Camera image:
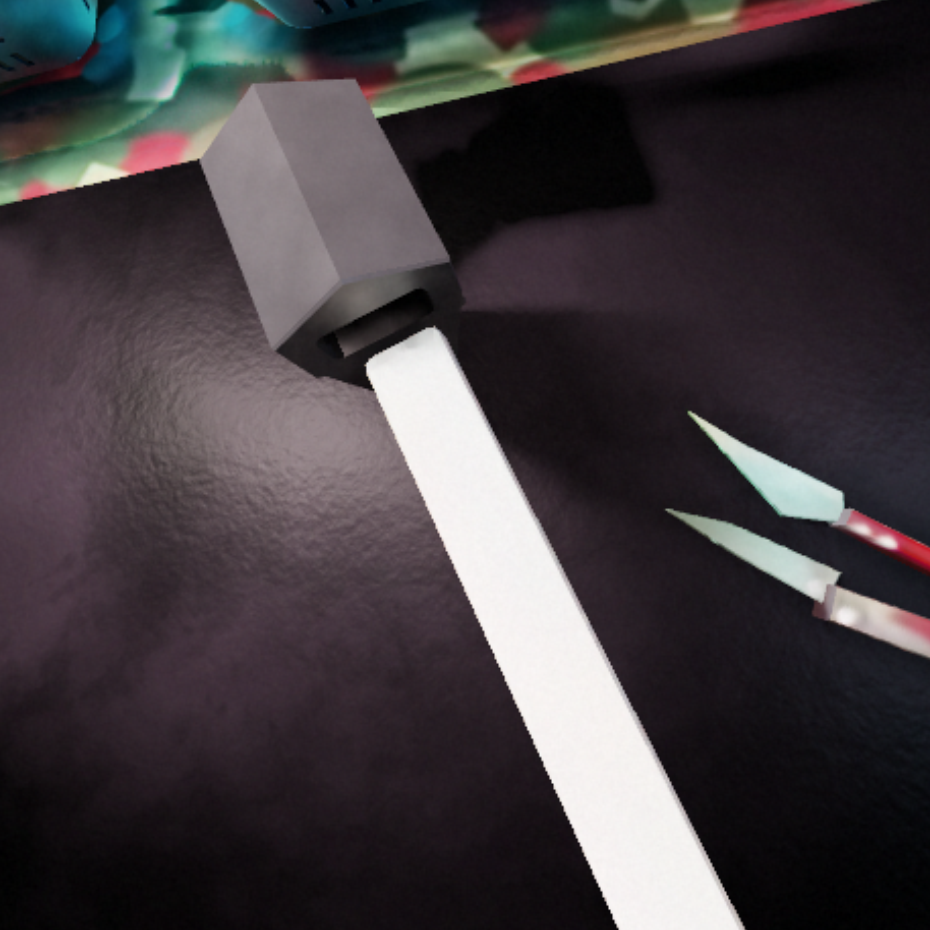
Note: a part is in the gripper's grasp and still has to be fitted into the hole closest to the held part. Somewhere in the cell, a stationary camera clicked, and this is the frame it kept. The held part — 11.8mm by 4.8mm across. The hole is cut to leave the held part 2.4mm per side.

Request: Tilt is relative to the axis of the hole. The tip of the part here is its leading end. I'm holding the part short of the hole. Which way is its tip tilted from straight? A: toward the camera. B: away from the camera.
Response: A

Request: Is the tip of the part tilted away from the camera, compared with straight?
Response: No

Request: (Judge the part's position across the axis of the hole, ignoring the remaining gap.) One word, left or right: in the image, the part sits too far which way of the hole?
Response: right

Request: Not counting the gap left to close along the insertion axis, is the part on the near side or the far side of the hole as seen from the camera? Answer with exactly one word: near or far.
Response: far

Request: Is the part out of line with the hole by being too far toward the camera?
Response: No
